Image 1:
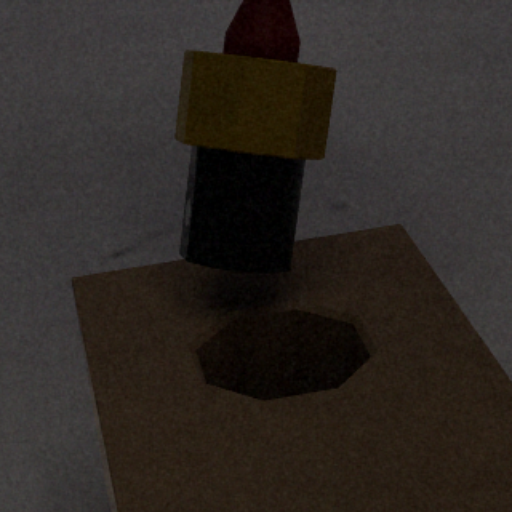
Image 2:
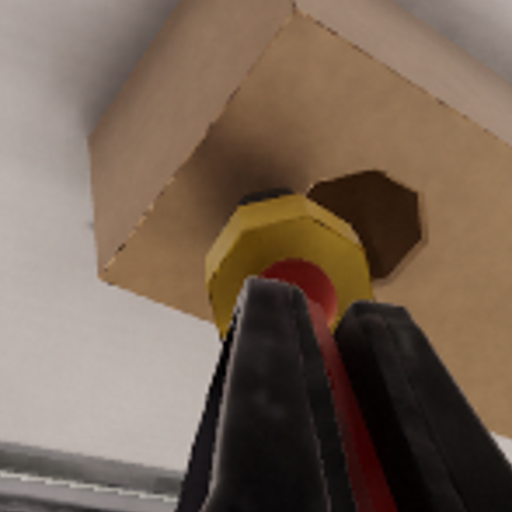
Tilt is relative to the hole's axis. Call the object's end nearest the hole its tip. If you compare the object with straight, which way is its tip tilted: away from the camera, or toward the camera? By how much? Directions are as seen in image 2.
Away from the camera, 23 degrees
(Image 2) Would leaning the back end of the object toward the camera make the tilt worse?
Yes
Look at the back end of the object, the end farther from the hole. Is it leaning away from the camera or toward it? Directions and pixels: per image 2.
Toward it
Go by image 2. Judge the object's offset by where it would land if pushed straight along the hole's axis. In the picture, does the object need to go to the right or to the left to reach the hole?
It needs to go to the right.
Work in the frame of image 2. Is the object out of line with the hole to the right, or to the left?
left
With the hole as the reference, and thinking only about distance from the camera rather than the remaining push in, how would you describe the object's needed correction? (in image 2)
Further from the camera
